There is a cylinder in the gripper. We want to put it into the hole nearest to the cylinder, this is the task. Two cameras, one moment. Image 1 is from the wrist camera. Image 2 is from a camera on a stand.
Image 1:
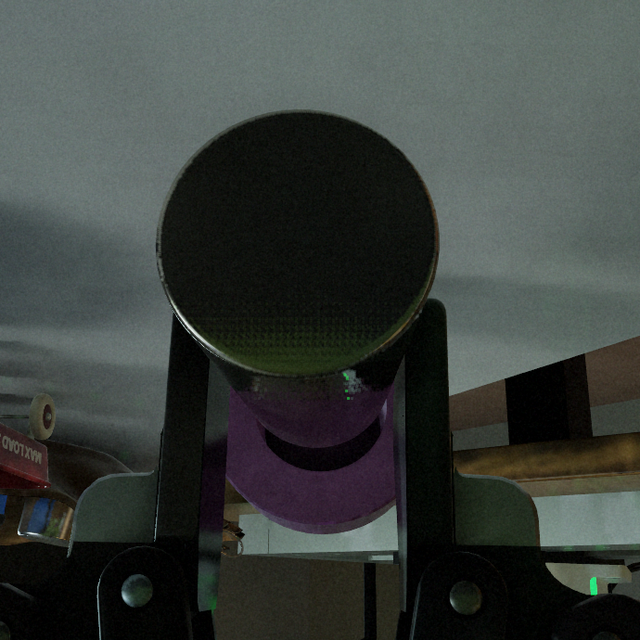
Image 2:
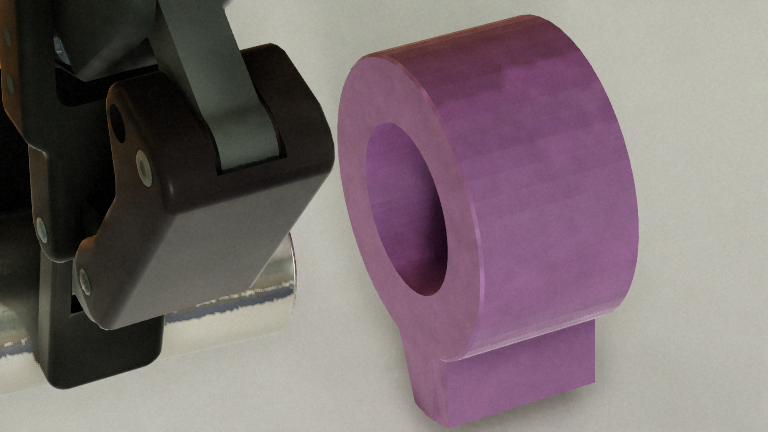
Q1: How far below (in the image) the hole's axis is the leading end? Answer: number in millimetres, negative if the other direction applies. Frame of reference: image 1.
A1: 0.6
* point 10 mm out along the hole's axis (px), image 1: [319, 395]
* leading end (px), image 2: [259, 248]
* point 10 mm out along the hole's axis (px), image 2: [358, 222]
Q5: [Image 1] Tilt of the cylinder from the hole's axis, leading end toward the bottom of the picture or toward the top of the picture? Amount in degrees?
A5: up, 5°
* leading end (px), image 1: [316, 374]
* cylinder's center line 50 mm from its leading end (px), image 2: [7, 302]
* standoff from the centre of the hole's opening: 30.7 mm
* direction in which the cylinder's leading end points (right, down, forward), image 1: [0.03, 0.19, 0.98]
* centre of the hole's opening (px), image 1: [320, 405]
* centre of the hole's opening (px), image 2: [405, 209]
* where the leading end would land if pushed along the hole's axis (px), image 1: [319, 407]
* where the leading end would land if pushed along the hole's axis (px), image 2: [406, 207]
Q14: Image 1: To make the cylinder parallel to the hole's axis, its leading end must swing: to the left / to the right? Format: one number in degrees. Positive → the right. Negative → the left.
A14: 0
